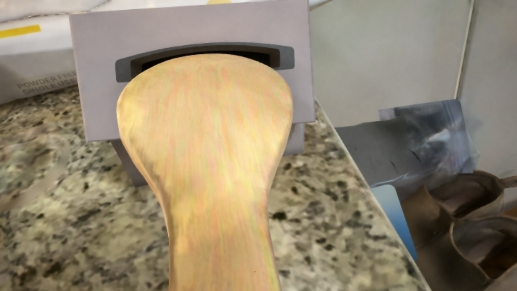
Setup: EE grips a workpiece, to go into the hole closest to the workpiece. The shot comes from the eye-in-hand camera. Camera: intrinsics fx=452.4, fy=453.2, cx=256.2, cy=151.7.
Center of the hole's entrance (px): (206, 59)
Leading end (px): (201, 58)
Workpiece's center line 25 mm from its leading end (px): (203, 81)
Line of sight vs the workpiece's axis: 20 degrees
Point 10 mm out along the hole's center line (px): (205, 58)
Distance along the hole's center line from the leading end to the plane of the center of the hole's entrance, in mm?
Unclear from nearly end-on: probably 0 to 6 mm. A side view would settle it.
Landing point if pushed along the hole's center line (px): (201, 58)
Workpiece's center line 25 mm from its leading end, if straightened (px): (200, 55)
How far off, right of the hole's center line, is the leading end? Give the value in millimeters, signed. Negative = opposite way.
-1.9
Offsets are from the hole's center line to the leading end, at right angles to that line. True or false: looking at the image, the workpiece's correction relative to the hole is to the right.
True
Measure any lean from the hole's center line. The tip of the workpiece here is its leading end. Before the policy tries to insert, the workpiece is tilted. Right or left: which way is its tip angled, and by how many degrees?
Left, 2 degrees
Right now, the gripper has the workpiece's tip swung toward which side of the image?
Left
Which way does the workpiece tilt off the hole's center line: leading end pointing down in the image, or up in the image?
Up
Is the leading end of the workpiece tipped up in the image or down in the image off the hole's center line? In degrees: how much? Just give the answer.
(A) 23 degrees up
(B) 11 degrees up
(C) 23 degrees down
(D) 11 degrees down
A
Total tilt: 23 degrees
